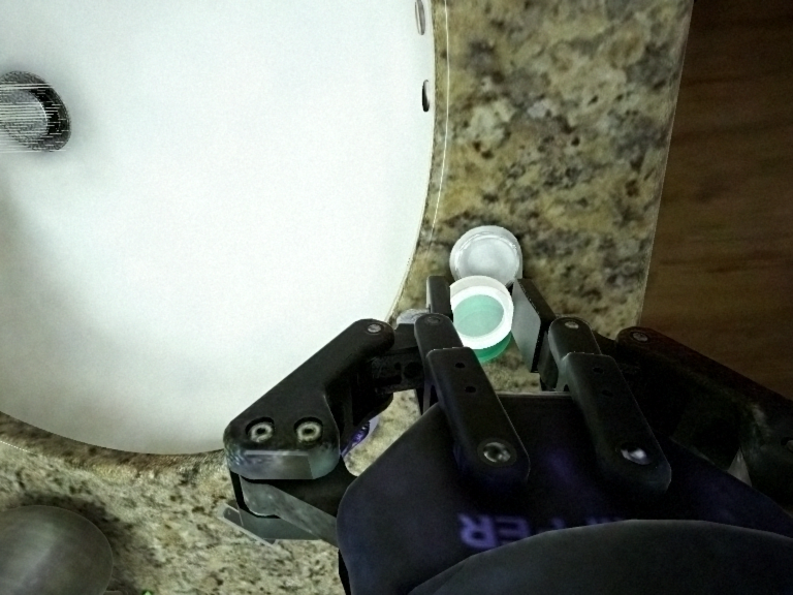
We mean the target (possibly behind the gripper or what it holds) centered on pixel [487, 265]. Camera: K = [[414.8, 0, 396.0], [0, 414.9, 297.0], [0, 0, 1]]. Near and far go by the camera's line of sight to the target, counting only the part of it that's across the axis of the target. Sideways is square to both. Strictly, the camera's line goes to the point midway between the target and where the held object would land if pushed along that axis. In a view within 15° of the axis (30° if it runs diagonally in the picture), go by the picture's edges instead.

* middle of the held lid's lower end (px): (475, 309)
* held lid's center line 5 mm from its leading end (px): (476, 314)
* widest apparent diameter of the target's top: 64 px
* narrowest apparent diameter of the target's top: 57 px
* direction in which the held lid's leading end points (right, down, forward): [0.02, -0.43, 0.90]
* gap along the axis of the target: 7.5 mm
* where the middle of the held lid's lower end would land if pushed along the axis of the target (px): (472, 301)
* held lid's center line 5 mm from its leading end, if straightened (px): (476, 314)

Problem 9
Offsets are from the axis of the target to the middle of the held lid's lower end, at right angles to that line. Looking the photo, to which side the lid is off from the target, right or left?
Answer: Left

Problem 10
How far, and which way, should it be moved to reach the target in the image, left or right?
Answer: 12.1 mm right

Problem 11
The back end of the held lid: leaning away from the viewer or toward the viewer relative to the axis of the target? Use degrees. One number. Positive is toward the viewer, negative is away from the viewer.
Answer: -1

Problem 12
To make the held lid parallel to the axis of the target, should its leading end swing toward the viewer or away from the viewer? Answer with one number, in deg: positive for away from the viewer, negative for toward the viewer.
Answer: 1

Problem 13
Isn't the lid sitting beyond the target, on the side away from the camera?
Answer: Yes

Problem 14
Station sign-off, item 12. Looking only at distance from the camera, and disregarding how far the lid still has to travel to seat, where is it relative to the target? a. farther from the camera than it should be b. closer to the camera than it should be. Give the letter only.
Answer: a
